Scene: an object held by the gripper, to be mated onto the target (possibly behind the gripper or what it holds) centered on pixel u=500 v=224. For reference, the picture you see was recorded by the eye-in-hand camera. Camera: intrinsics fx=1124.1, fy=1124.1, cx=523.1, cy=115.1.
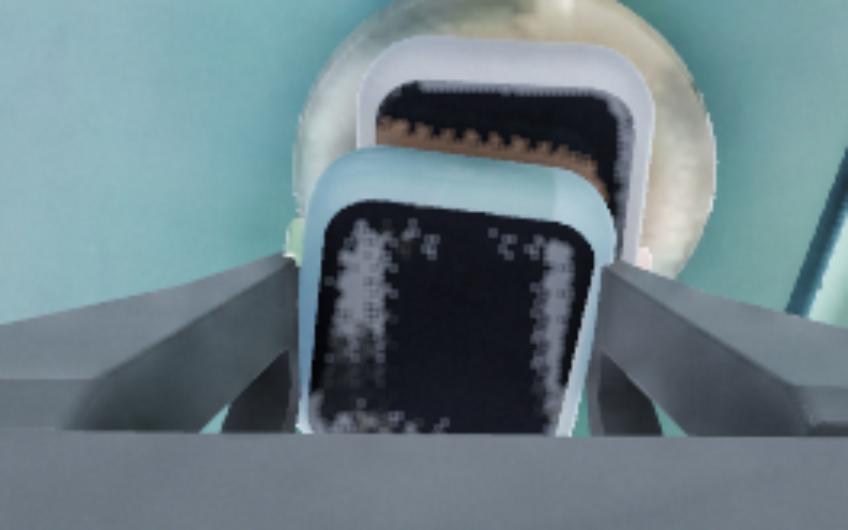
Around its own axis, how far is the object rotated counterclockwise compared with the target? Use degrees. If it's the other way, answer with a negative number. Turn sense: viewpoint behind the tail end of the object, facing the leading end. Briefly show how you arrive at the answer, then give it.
Across its leading end, its midline runs from [304, 281] to [588, 314]
Matched to the target, that would run from [304, 293] to [590, 302]
So it's rolled about 6° clockwise
Answer: -6
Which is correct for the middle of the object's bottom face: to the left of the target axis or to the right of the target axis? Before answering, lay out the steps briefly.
Leading end at [448, 298], target at [500, 224]
Gap along the axis ≈ 1.7 mm
Pushed straight on, it lands at [448, 290]
Its miss has a component of 48.6 px left
Scale that way ≈ 7.85 px/mm
Offset = 48.6 / 7.85 = 6.2 mm
Answer: left
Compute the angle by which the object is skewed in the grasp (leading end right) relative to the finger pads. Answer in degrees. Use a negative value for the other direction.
1
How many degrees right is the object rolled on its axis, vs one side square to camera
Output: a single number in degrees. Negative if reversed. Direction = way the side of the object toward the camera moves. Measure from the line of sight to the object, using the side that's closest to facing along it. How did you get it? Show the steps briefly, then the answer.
Across its leading end, its midline runs from [304, 281] to [588, 314]
Square to the camera, that would run from [304, 291] to [590, 304]
So it's rolled about 5° right
Answer: 5
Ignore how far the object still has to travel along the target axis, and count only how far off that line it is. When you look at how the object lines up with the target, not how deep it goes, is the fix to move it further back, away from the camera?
No
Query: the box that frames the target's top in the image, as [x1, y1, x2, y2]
[366, 75, 644, 356]
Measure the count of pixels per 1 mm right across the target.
8.0
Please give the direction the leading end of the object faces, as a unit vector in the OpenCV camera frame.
[-0.02, -0.46, 0.89]
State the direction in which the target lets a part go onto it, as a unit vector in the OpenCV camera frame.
[-0.01, -0.43, 0.90]
